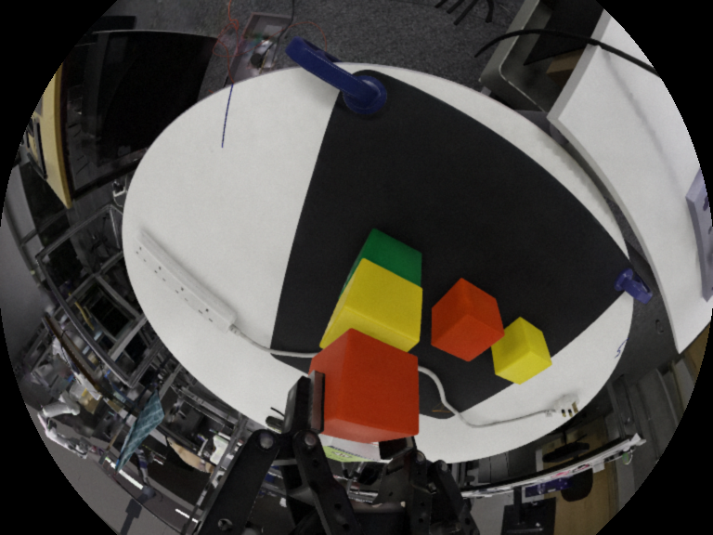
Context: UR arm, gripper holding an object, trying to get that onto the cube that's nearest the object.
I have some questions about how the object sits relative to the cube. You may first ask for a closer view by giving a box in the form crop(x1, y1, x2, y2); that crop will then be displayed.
crop(270, 260, 490, 480)
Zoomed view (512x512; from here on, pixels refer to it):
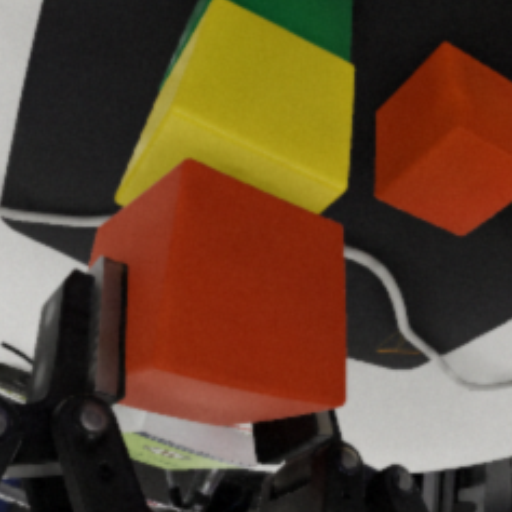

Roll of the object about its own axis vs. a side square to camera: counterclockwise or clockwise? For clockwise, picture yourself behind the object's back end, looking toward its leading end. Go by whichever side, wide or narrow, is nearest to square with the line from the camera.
clockwise

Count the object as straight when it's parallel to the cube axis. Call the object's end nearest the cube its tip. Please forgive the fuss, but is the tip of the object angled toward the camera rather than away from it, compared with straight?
Yes

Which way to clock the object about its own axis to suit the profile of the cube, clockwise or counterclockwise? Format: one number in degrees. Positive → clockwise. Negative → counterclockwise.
-10.5

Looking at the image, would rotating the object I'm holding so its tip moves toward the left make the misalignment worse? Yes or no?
Yes

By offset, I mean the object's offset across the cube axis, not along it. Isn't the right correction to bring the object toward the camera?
Yes

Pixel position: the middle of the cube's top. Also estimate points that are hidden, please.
(220, 200)

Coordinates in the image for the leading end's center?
(215, 227)

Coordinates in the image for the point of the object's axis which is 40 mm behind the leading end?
(199, 367)

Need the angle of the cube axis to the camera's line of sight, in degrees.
54.8 degrees

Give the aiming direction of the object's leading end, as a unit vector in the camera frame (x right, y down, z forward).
[0.11, -0.65, 0.75]

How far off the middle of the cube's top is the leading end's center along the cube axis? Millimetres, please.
4.5 mm

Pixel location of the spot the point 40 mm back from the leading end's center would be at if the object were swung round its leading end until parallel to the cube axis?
(178, 360)

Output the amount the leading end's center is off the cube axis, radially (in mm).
6.8 mm
